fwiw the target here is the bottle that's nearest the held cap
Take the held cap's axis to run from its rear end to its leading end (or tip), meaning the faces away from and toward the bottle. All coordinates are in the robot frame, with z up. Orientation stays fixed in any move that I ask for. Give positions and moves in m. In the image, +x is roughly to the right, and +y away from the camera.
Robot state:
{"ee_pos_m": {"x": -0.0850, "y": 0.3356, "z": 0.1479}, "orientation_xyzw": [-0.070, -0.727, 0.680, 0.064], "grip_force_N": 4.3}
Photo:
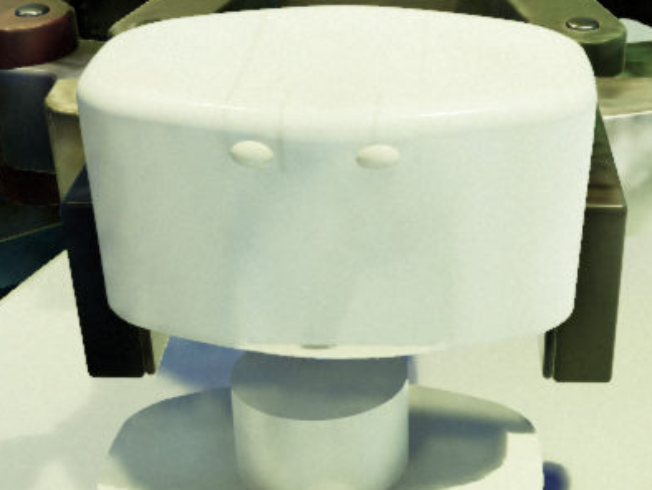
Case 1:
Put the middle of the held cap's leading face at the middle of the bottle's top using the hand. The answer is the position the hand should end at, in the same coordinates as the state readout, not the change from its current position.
{"x": -0.0880, "y": 0.3324, "z": 0.1388}

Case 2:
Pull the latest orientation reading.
[-0.070, -0.727, 0.680, 0.064]
